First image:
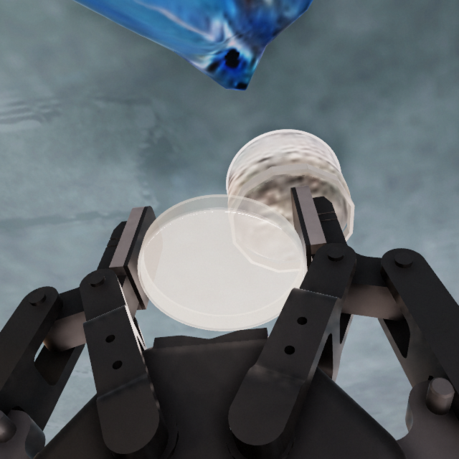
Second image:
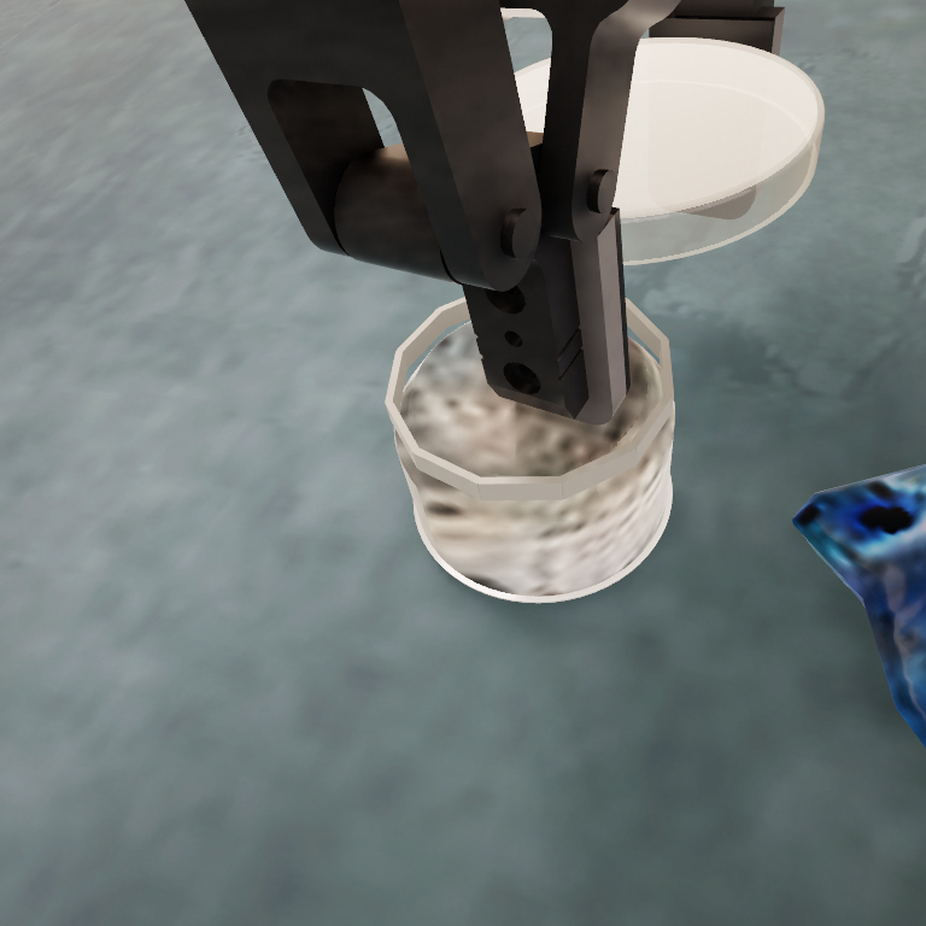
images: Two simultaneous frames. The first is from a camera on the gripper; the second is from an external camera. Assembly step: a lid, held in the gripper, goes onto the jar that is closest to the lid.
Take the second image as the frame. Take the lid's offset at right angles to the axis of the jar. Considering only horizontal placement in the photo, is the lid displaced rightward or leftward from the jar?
It's displaced rightward.
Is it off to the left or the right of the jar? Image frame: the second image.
right
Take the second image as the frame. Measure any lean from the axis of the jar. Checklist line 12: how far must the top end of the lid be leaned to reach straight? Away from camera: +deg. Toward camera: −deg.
-2°
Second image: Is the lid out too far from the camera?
Yes
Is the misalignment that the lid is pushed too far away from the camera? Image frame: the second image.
Yes
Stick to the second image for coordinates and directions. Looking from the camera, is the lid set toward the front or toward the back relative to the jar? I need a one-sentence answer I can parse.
It is set toward the back.
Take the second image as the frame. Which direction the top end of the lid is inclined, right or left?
It is inclined to the left.
